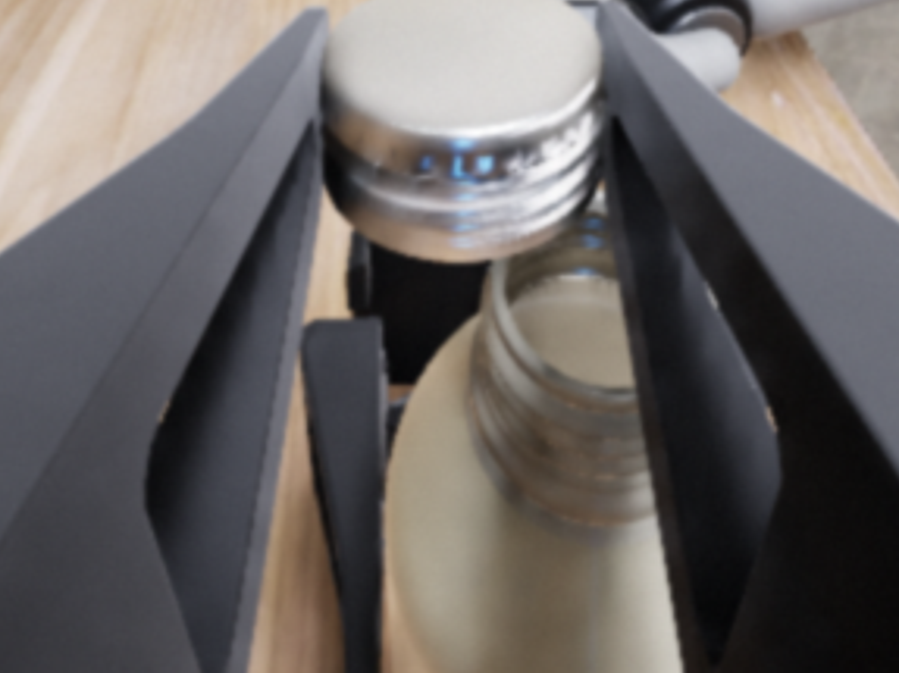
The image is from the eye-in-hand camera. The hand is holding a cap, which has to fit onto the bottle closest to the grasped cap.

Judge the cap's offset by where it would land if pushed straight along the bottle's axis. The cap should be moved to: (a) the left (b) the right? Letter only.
b
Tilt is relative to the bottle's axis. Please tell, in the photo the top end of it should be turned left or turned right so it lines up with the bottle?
right
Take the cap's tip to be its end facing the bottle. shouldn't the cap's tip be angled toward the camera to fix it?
no
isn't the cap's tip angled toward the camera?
yes
